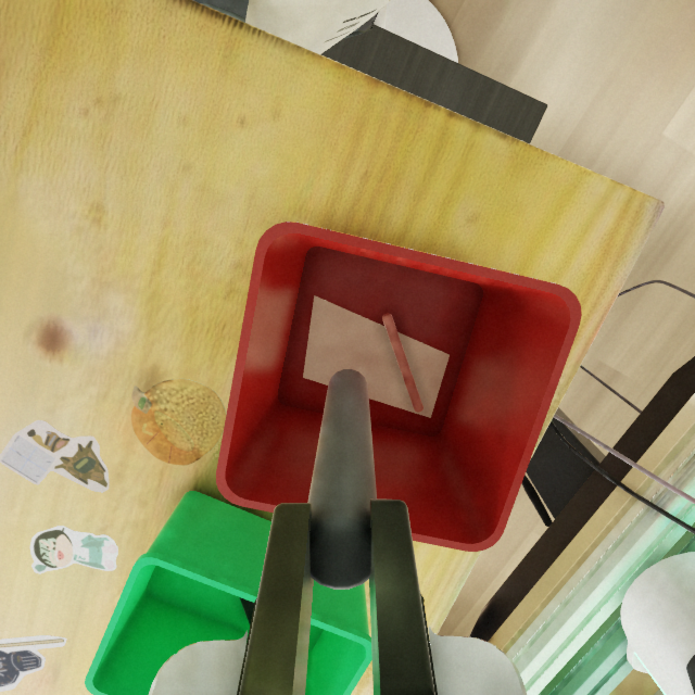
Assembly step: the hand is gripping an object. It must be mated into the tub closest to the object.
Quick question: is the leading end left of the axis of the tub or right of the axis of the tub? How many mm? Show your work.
Leading end at (348, 386), tub at (389, 401)
Gap along the axis ≈ 13.6 mm
Pushed straight in, it lands at (348, 375)
Its miss has a component of 39.1 px left
Scale that way ≈ 2.32 px/mm
Offset = 39.1 / 2.32 = 16.9 mm
So: left, 16.9 mm

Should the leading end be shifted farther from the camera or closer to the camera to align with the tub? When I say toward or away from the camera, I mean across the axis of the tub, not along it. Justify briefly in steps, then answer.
Leading end at (348, 386), tub at (389, 401)
Gap along the axis ≈ 13.6 mm
Pushed straight in, it lands at (348, 375)
Its miss has a component of 28.7 px closer to the camera
Scale that way ≈ 2.18 px/mm
Offset = 28.7 / 2.18 = 13.2 mm
So: farther

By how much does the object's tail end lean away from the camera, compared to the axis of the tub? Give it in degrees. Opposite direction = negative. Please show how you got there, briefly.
If it were straight, the object would be seen about 20° from end-on
It's seen about 18° from end-on
Its tail end leans 20 - 18 = 2° closer to the camera, so its leading end points farther from the camera
So: -2
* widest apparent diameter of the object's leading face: 39 px
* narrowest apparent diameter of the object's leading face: 37 px
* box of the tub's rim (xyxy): [222, 226, 579, 548]
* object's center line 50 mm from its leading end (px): (345, 438)
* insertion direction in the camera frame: [0.02, -0.26, 0.96]
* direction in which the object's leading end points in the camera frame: [0.02, -0.23, 0.97]
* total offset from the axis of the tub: 21.4 mm
